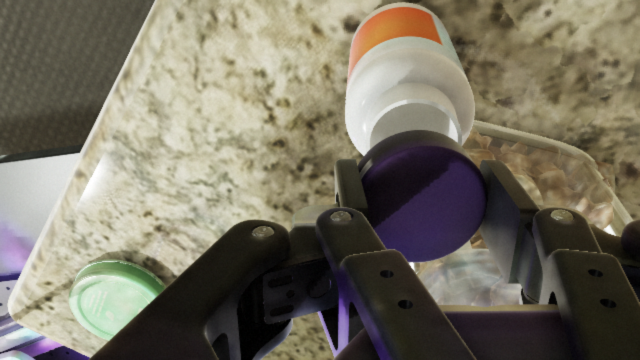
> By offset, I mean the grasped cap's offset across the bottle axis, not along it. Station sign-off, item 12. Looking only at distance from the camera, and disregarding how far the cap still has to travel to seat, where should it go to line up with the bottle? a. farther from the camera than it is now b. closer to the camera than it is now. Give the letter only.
b
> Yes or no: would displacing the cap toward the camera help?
Yes
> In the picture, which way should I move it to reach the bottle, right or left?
right
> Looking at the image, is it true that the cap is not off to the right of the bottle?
Yes
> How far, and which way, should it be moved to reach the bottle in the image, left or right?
2.1 mm right
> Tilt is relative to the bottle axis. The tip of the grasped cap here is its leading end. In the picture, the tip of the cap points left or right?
left
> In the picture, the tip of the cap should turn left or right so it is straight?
right
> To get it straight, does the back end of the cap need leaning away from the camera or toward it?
Away from the camera
